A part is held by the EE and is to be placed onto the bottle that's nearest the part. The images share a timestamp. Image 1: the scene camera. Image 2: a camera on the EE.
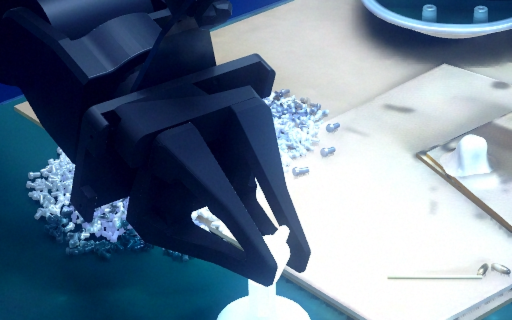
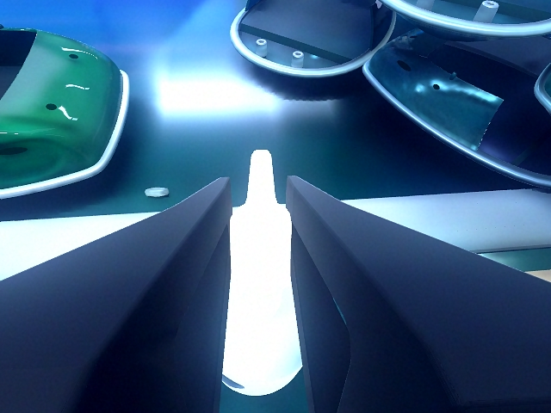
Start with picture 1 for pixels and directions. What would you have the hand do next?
Tilt the part's top 19 degrees to the left and 25 degrees away from the viewer, pivoting on its bottom. Then guide it straight on.
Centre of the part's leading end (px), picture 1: (261, 270)
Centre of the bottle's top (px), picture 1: (262, 278)
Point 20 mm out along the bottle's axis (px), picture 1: (261, 242)
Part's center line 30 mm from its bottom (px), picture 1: (282, 236)
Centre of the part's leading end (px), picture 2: (261, 276)
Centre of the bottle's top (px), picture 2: (261, 282)
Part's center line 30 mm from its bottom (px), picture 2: (258, 175)
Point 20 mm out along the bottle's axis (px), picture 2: (261, 249)
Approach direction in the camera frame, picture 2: [-0.04, 0.58, 0.81]
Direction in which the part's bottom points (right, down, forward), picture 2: [0.01, 0.92, 0.40]
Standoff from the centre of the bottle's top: 4.5 mm
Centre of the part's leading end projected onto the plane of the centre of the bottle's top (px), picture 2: (261, 282)
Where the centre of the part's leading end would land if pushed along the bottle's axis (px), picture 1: (262, 278)

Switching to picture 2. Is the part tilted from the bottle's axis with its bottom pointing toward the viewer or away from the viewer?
Toward

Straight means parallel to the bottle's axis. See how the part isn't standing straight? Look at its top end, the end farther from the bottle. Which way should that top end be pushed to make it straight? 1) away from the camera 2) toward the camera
2

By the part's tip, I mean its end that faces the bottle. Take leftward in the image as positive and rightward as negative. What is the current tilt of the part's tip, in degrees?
-3°
